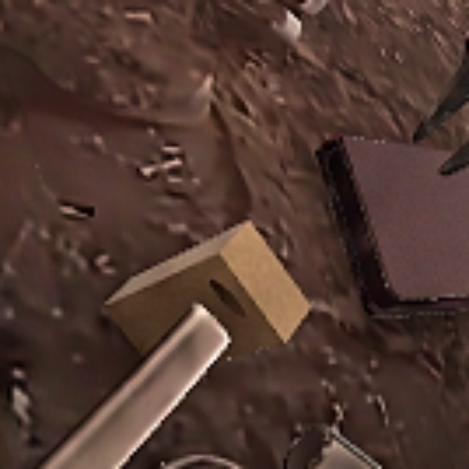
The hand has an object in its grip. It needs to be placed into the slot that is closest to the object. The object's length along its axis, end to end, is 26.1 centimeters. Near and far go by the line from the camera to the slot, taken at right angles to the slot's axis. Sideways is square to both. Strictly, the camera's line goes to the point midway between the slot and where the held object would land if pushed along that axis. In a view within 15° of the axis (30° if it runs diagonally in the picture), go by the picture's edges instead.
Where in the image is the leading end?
(212, 322)
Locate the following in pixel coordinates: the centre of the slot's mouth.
(227, 298)
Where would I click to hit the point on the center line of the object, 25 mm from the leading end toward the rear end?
(157, 382)
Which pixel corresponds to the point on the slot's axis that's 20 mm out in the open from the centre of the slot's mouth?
(188, 343)
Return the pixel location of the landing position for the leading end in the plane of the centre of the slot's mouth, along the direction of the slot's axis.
(232, 299)
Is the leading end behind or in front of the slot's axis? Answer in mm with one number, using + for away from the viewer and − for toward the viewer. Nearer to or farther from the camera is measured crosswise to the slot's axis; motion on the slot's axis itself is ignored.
-1
